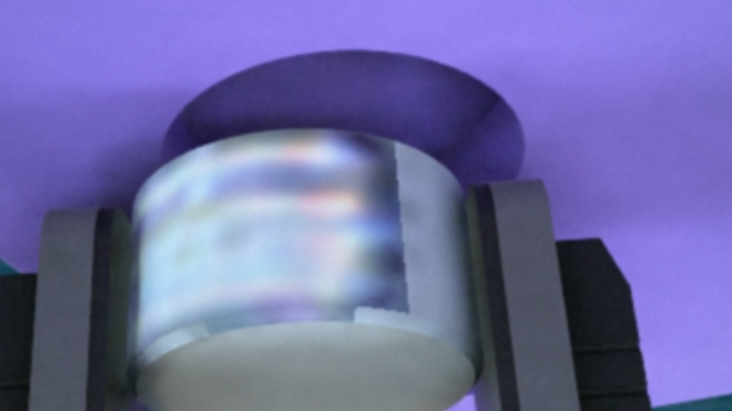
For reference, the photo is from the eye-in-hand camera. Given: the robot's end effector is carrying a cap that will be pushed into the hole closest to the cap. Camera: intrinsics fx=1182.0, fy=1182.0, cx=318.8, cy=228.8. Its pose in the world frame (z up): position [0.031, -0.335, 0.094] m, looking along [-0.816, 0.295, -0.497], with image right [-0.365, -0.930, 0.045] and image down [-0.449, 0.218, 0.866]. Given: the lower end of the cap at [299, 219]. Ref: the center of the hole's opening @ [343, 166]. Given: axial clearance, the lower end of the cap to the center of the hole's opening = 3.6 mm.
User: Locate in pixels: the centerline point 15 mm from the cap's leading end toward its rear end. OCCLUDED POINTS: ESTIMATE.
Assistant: [306, 358]
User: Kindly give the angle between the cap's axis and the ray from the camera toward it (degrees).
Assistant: 62°
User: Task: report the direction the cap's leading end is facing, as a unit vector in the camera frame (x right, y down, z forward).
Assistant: [-0.05, -0.89, 0.46]
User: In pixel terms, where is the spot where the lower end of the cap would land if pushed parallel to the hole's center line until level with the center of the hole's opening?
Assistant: [298, 189]
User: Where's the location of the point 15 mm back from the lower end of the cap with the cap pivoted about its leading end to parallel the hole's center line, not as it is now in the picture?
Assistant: [305, 355]
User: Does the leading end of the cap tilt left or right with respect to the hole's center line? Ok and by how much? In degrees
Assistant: 0°
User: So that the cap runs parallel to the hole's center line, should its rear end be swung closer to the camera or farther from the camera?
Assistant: closer
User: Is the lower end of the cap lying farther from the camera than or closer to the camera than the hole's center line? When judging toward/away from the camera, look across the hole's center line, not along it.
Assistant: farther
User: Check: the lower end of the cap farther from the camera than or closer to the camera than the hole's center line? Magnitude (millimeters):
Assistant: farther, 4 mm
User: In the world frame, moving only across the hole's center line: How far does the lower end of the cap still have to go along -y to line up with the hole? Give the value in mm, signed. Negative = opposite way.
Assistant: 6
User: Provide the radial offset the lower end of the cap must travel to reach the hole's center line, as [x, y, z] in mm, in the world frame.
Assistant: [2.1, -5.7, 0.0]
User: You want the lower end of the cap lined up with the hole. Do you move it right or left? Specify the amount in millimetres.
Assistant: right, 5 mm
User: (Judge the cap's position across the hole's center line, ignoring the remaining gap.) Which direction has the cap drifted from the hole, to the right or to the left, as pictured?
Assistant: It has drifted to the left.
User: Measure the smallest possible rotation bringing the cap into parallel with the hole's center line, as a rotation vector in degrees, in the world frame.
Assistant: [1, 2, 0]
